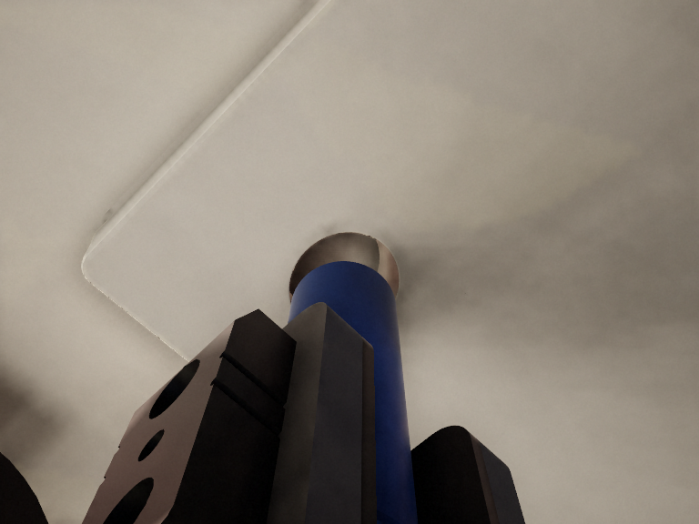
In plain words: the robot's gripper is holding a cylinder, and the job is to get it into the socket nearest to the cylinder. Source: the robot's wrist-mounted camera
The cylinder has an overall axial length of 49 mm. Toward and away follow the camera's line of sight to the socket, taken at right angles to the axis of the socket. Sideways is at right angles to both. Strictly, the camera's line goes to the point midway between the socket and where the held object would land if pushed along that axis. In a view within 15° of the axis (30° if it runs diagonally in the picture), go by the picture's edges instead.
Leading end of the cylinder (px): (343, 308)
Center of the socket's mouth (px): (344, 286)
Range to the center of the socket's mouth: 11.8 cm
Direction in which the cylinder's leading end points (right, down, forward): [0.00, -0.43, 0.90]
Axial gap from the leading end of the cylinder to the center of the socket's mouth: 4.7 mm
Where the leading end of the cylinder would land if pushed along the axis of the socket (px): (339, 298)

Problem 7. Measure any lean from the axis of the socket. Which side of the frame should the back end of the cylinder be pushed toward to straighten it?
Right

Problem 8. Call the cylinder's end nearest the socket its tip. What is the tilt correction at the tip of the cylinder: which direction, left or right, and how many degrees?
Left, 11°

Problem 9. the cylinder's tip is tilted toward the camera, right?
yes

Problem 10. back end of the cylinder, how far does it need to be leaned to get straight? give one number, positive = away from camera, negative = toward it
-5°

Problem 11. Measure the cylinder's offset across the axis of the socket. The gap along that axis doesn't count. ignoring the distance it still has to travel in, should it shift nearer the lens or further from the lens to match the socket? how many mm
nearer the lens, 1.4 mm
